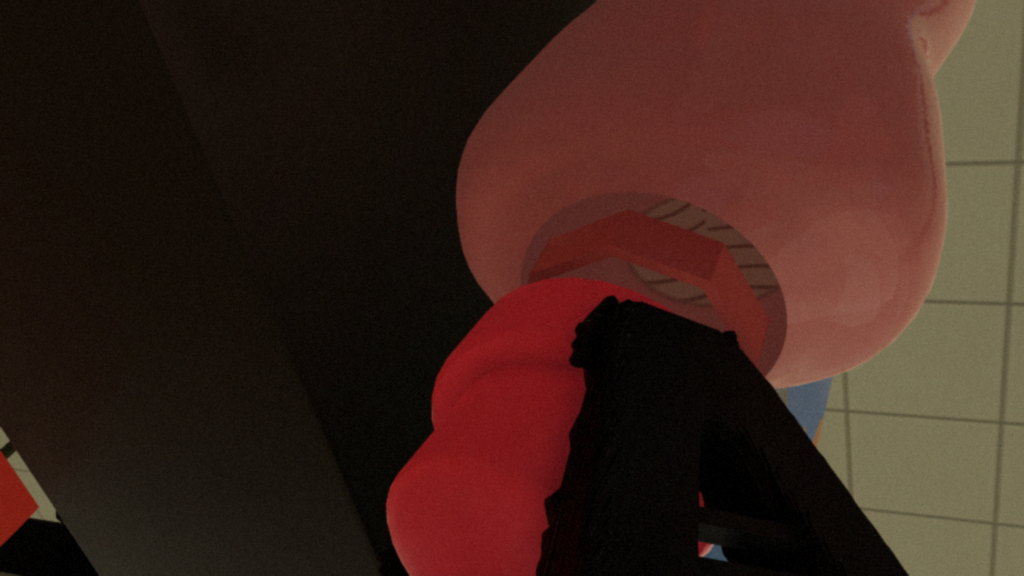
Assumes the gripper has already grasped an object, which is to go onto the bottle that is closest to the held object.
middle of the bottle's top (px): [628, 351]
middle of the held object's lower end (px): [602, 410]
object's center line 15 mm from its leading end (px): [550, 491]
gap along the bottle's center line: 6.4 mm
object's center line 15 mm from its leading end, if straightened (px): [563, 502]
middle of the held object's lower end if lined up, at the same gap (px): [614, 385]
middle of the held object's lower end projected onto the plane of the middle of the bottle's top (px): [617, 375]
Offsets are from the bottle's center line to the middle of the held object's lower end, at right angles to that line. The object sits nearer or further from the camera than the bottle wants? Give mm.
Further, 4.6 mm.
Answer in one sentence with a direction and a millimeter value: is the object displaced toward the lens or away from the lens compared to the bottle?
It is displaced 4.6 mm away from the lens.
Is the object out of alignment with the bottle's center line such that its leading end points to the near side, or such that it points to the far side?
far side
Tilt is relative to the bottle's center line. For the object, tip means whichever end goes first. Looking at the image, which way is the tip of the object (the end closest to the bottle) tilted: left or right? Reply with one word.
right
